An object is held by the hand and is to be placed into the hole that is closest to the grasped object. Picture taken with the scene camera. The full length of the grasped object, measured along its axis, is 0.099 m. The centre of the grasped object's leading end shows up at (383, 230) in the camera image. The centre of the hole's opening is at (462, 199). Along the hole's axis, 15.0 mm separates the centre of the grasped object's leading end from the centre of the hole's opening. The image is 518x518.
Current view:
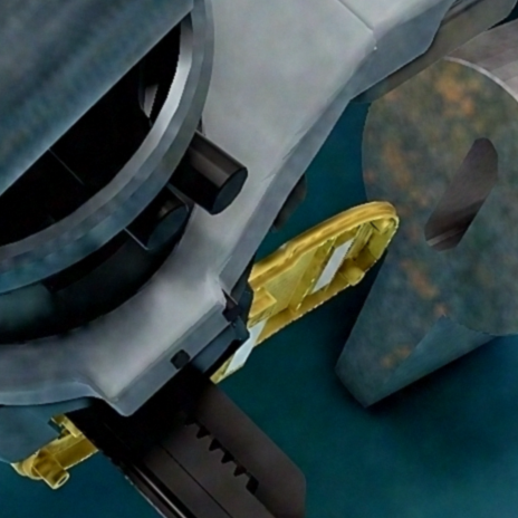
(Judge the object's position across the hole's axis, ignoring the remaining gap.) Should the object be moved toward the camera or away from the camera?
toward the camera
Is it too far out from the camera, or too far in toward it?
Too far out from the camera, 9.7 mm.
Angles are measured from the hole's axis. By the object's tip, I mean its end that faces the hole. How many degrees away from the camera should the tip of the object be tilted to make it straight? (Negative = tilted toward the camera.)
-3°
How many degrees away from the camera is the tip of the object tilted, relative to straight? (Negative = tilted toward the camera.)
3°
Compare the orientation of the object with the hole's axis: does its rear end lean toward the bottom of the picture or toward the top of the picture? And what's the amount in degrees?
down, 6°
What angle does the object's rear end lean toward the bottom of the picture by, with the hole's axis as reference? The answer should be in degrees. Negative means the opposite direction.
6
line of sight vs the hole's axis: 49°
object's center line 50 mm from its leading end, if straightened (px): (199, 316)
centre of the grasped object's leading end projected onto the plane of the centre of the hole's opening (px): (433, 207)
